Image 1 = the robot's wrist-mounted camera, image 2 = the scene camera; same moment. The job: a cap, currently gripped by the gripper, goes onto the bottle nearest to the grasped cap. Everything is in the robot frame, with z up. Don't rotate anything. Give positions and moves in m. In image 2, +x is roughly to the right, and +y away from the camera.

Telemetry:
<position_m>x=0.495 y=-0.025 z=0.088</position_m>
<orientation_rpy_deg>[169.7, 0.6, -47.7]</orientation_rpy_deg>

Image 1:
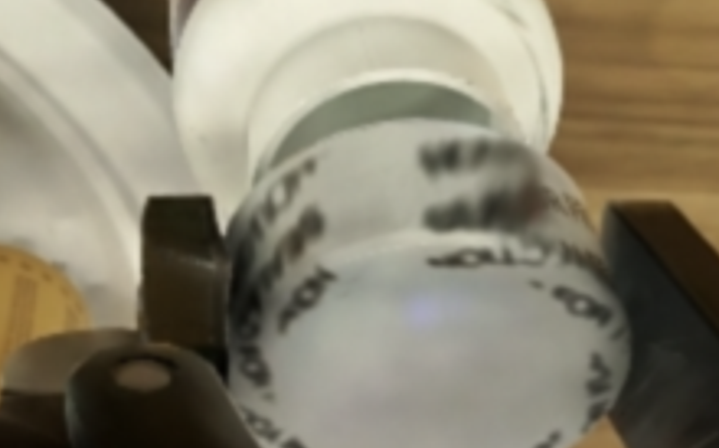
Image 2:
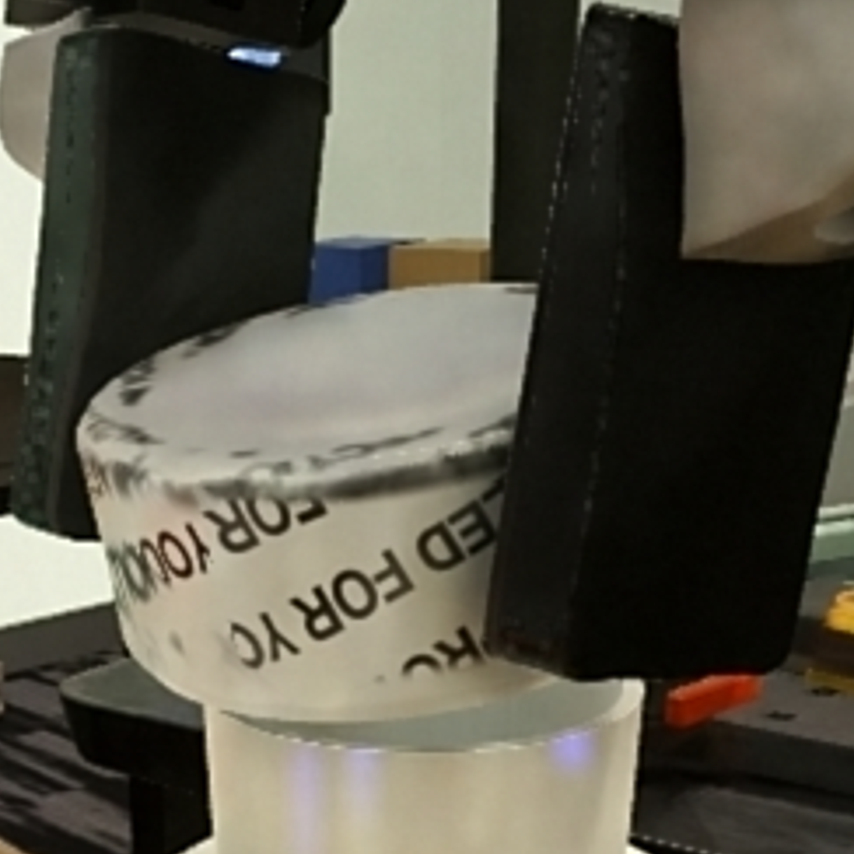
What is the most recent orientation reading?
[169.7, 0.6, -47.7]
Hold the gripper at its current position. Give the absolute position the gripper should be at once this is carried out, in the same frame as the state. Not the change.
x=0.495 y=-0.025 z=0.088
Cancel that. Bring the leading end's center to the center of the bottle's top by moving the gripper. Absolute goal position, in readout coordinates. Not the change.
x=0.497 y=-0.023 z=0.082
